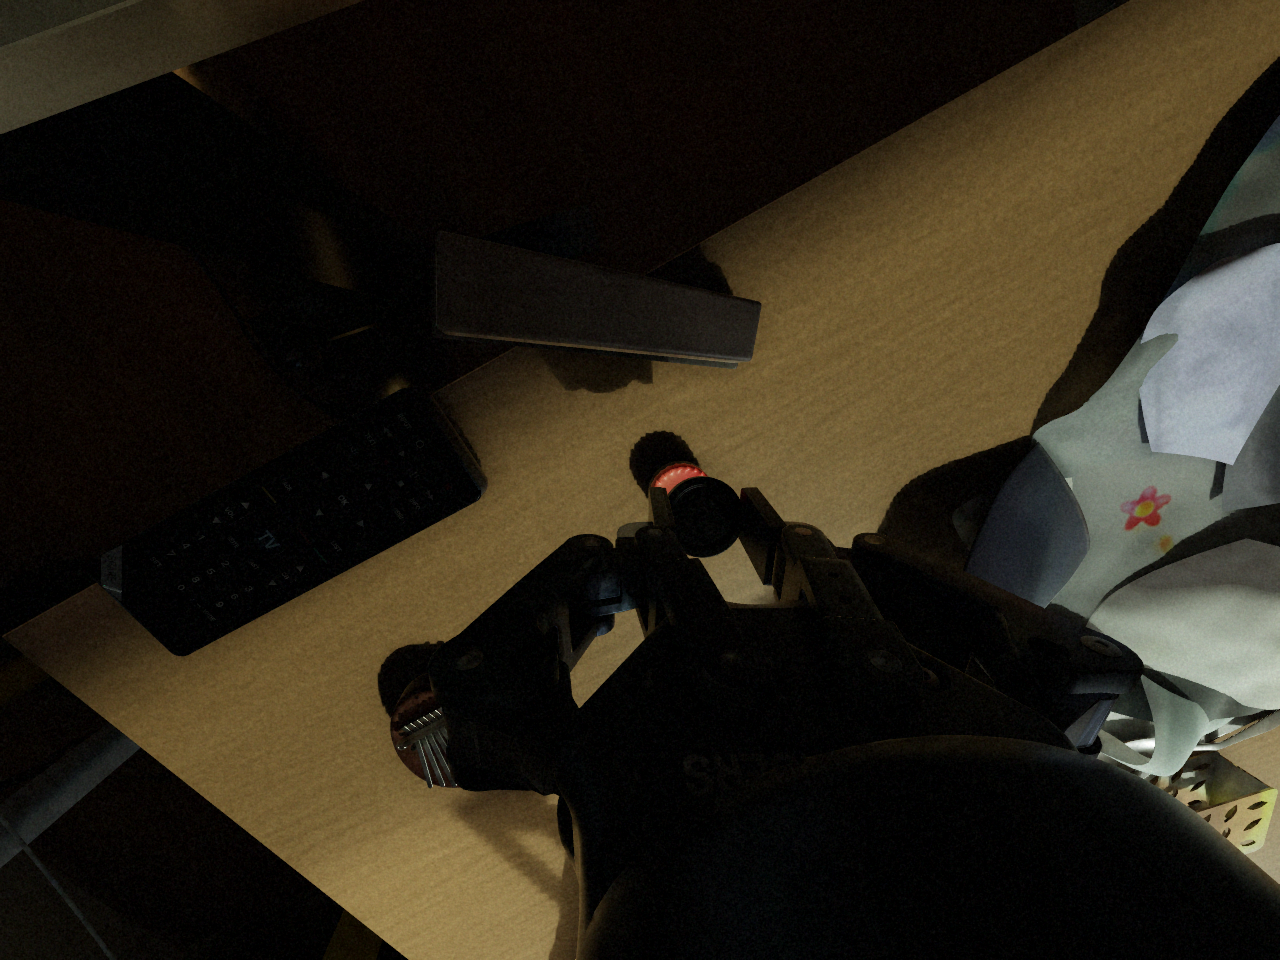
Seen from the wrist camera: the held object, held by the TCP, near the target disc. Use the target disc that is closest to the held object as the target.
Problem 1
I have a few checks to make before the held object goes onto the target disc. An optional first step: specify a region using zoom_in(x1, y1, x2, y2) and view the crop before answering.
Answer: zoom_in(580, 410, 760, 590)
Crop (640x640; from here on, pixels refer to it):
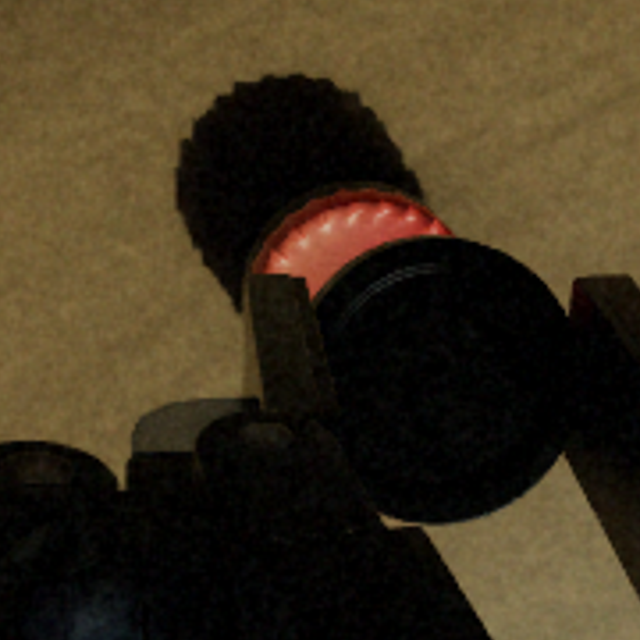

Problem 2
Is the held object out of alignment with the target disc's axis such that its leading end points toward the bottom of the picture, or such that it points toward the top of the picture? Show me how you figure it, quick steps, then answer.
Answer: Leading end at (428, 374)
10 mm back along its center line: (445, 387)
If it were straight, that would be at (450, 407)
The difference has a component of 19.4 px toward the top of the picture
At about 8.63 px/mm, that's 19.4 / 8.63 = 2.2 mm
Its tail end leans asin(2.2 / 10) = 13° that way, so its leading end points toward the bottom of the picture
=> Down

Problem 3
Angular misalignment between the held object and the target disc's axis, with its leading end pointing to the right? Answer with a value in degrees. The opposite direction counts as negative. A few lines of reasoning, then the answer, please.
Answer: Leading end at (428, 374)
10 mm back along its center line: (445, 387)
If it were straight, that would be at (450, 407)
The difference has a component of 5.1 px to the left
At about 9.09 px/mm, that's 5.1 / 9.09 = 0.6 mm
Its tail end leans asin(0.6 / 10) = 3° that way, so its leading end points to the right
=> 3

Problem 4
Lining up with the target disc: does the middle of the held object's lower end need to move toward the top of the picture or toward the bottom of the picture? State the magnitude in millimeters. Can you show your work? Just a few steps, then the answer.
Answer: Leading end at (428, 374), target disc at (365, 311)
Gap along the axis ≈ 34.2 mm
Pushed straight on, it lands at (368, 282)
Its miss has a component of 29.4 px toward the top of the picture
Scale that way ≈ 6.97 px/mm
Offset = 29.4 / 6.97 = 4.2 mm
=> 4.2 mm down
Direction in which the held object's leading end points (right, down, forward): [-0.04, -0.06, 1.00]
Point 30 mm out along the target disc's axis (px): (416, 394)
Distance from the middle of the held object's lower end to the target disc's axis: 4.2 mm
